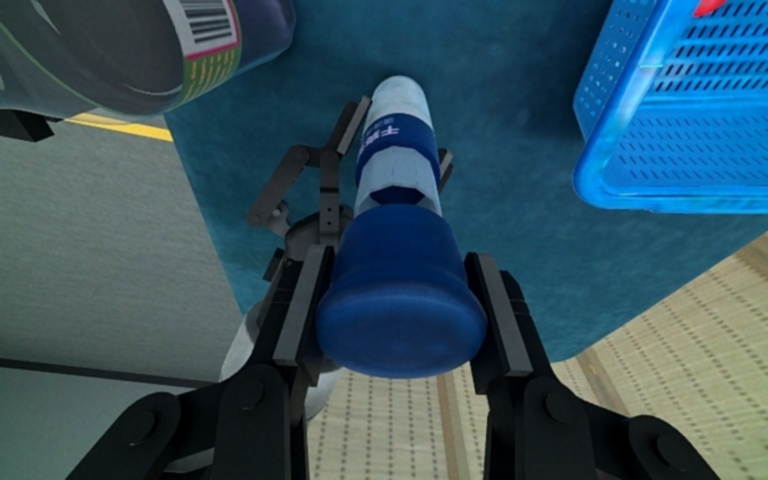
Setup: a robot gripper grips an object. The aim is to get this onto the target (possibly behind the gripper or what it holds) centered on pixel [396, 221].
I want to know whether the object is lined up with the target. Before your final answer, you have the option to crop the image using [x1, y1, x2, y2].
[210, 60, 500, 350]
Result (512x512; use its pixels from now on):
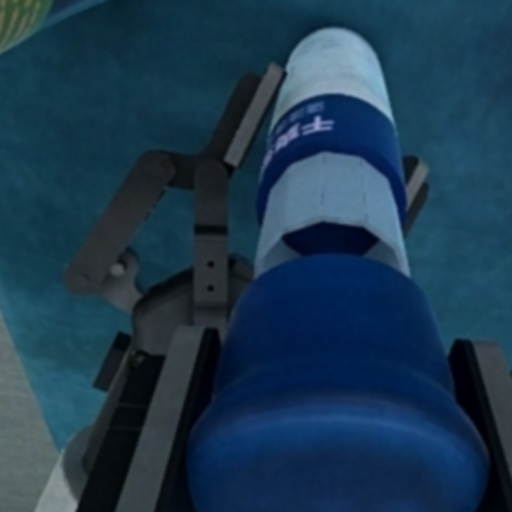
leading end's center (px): (331, 340)
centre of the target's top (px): (330, 285)
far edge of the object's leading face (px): (330, 405)
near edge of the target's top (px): (330, 215)
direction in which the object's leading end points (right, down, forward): [0.03, -0.65, 0.76]
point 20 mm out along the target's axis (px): (329, 341)
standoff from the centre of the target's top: 19 mm
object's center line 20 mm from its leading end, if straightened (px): (331, 416)
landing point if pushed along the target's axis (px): (332, 285)

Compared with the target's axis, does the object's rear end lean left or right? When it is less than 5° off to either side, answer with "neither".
neither

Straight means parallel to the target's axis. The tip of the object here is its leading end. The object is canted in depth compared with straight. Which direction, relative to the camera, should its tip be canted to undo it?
Toward the camera

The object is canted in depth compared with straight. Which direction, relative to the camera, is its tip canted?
Away from the camera
